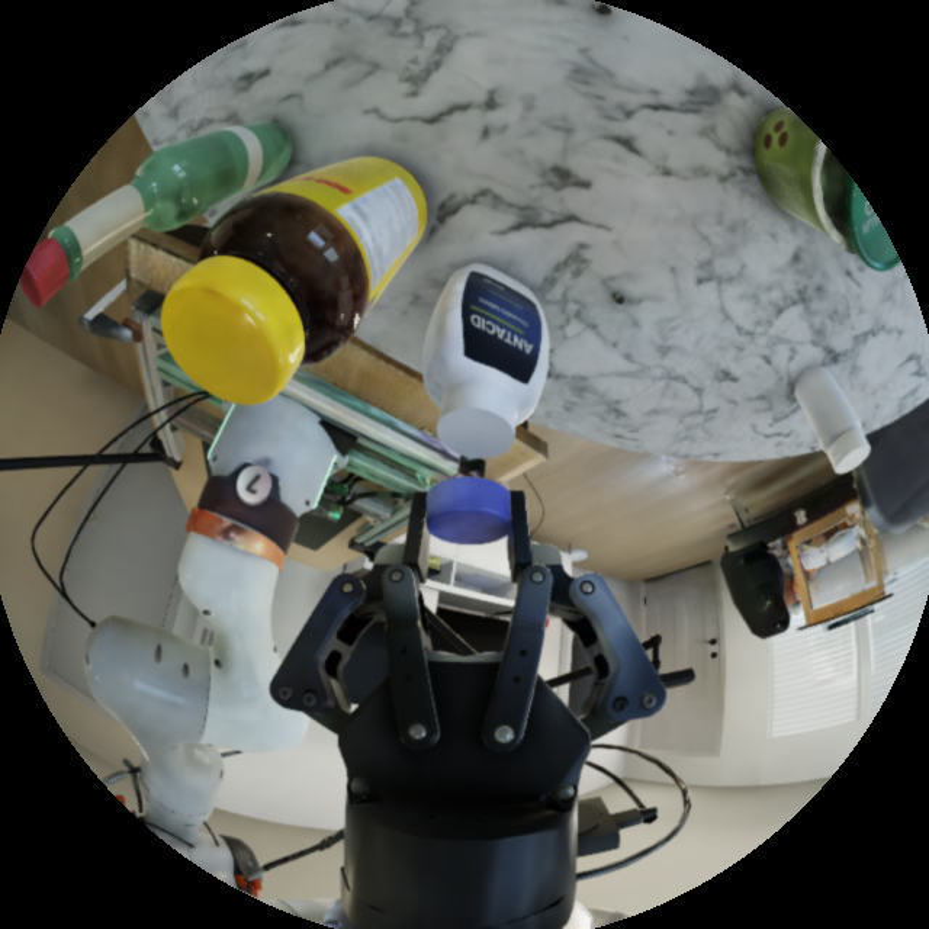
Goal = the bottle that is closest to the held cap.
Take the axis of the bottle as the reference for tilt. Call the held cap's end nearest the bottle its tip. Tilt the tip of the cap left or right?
Right

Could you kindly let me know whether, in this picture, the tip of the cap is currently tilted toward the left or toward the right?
The tip is tilted toward the left.

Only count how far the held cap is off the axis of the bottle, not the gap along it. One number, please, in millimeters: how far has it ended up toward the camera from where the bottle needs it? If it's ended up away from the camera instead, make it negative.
-19.5 mm

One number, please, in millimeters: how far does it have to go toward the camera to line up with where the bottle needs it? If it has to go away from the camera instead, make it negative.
+19.5 mm

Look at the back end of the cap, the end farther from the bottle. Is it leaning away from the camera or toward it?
Toward it
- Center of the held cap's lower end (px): (469, 499)
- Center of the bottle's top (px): (475, 435)
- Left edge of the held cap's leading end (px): (425, 497)
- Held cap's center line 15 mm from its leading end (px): (468, 529)
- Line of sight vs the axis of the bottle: 52°
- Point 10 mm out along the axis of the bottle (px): (472, 454)
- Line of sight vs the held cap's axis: 61°
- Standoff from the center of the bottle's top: 21.9 mm
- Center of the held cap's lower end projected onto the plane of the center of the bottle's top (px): (474, 460)
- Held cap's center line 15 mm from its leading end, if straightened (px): (465, 529)
